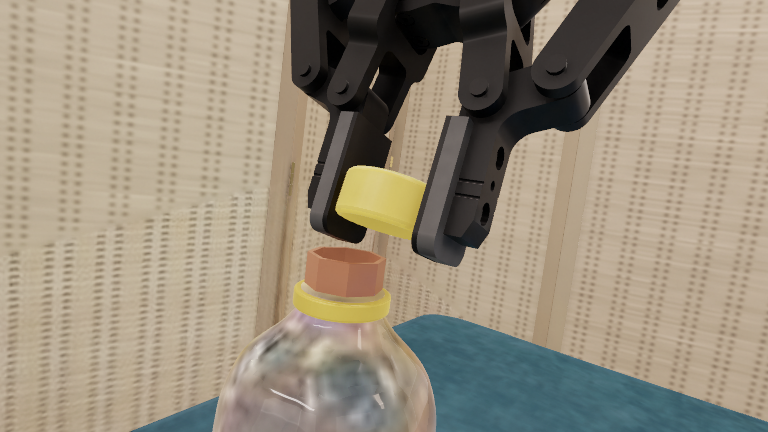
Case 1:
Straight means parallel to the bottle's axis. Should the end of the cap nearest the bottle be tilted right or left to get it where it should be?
right
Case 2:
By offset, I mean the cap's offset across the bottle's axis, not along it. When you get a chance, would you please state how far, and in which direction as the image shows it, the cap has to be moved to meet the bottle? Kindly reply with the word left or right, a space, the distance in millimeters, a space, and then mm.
left 9.3 mm
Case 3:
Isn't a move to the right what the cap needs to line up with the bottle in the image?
No
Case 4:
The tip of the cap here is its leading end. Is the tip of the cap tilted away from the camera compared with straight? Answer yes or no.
no
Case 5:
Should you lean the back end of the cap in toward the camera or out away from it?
toward
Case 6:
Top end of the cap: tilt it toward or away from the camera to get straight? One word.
toward
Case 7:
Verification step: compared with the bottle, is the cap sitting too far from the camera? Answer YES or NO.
NO
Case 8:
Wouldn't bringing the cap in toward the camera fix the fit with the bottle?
No
